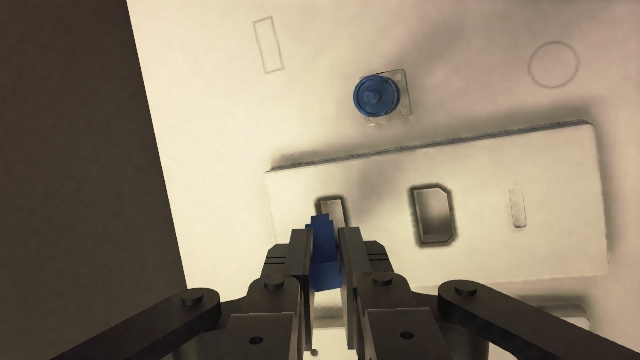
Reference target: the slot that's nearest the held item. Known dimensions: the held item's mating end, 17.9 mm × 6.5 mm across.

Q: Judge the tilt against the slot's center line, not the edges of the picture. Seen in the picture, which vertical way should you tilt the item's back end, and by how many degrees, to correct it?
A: Up, 11°
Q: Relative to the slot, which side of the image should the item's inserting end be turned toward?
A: Right
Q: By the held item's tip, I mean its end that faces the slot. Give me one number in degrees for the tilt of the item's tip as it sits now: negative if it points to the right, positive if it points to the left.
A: +15°
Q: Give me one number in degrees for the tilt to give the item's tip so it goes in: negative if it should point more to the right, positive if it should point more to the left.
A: -15°
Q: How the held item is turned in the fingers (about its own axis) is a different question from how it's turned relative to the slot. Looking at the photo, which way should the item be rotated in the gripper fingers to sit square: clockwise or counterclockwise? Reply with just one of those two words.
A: clockwise
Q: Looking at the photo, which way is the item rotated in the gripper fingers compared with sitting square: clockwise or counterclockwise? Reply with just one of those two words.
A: counterclockwise
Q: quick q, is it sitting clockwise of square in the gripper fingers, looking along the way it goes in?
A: no
